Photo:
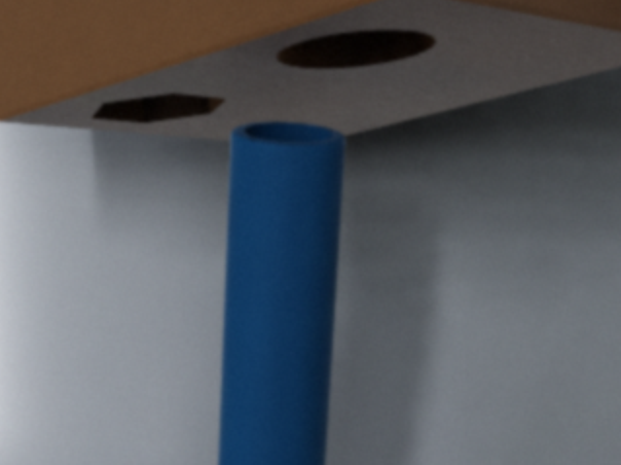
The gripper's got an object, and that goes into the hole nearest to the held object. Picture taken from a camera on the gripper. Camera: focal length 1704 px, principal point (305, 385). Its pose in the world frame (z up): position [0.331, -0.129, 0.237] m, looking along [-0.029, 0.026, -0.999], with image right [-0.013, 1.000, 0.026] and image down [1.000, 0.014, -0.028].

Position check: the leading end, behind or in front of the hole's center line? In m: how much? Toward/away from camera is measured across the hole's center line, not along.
Behind, 0.0022 m
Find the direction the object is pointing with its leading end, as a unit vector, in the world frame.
[-0.93, 0.03, 0.37]
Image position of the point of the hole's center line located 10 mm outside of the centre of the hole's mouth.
(364, 144)
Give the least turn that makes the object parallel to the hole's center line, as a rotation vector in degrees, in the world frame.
[2, -22, 8]
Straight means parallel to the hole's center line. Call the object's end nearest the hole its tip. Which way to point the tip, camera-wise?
Away from the camera.
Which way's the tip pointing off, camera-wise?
Toward the camera.
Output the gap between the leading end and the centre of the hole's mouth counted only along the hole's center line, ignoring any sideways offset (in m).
0.0076 m
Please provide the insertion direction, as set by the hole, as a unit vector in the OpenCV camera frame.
[-0.09, -1.00, 0.03]
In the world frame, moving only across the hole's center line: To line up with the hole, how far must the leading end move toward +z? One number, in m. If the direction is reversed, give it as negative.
+0.0026
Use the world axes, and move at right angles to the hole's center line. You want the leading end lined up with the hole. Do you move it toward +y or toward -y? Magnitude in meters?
+y, 0.0078 m
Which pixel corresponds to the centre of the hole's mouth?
(355, 50)
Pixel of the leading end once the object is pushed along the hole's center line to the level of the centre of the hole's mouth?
(281, 62)
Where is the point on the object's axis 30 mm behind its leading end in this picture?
(275, 395)
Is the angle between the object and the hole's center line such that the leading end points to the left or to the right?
Right
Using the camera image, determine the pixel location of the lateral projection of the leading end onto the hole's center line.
(362, 121)
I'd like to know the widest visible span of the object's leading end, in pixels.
116 px
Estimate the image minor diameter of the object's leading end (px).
24 px
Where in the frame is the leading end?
(288, 132)
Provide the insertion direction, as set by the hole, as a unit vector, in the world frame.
[-0.99, -0.11, 0.00]
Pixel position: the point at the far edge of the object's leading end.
(291, 121)
